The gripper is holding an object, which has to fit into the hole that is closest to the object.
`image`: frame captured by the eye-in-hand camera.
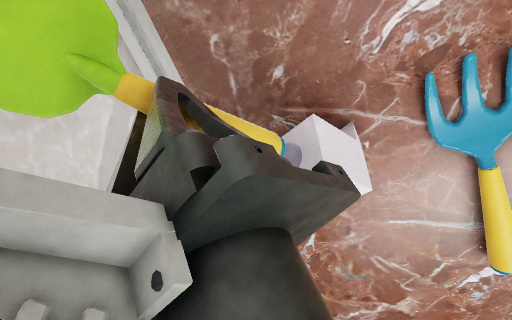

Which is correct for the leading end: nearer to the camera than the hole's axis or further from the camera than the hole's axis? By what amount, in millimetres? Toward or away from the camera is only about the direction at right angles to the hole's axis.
further, 3.7 mm
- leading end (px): (272, 154)
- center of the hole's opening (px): (286, 161)
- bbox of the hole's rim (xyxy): [272, 142, 302, 181]
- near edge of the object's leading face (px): (283, 159)
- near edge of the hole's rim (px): (299, 167)
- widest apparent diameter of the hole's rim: 42 px
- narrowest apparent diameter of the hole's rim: 26 px
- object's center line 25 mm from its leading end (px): (243, 141)
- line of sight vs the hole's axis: 50°
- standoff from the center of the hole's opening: 10.8 mm
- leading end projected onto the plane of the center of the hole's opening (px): (283, 159)
